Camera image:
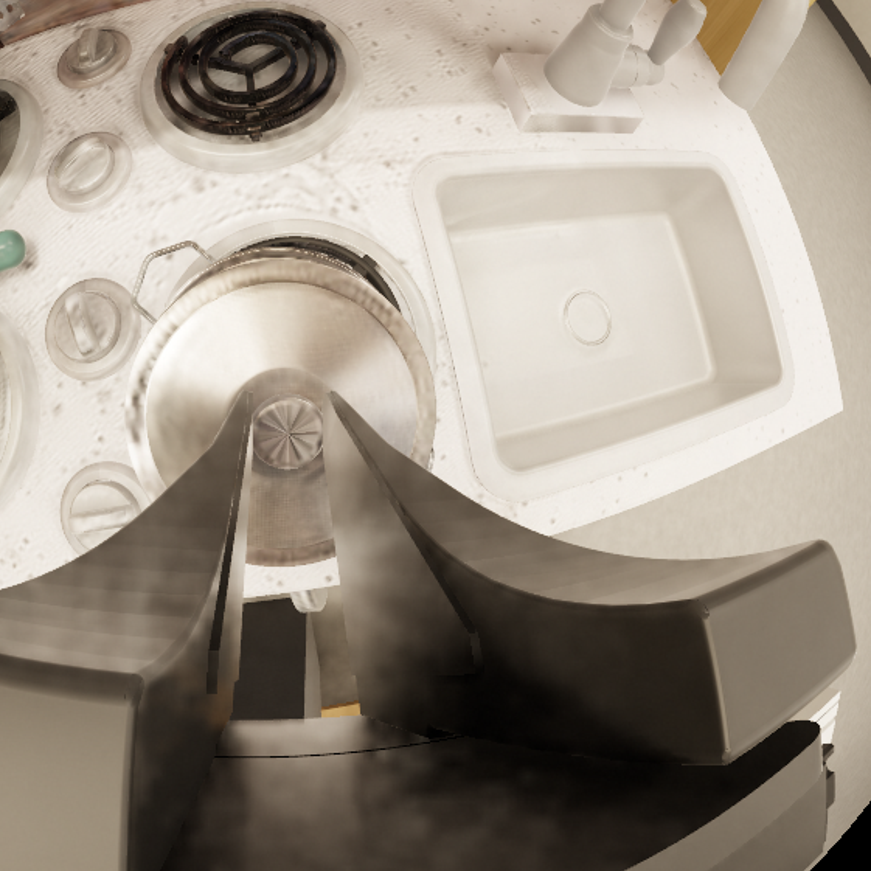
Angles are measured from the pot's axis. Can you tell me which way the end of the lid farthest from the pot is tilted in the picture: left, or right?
Right
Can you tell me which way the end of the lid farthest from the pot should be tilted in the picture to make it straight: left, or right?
Left
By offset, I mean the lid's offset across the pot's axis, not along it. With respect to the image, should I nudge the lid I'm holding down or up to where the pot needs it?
up
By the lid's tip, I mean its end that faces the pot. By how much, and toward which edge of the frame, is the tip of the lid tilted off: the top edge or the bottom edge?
14° toward the top edge
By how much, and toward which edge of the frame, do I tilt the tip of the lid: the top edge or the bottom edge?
14° toward the bottom edge
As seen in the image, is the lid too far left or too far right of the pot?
Too far right
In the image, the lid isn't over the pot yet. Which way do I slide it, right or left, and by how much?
Left, 5.3 mm
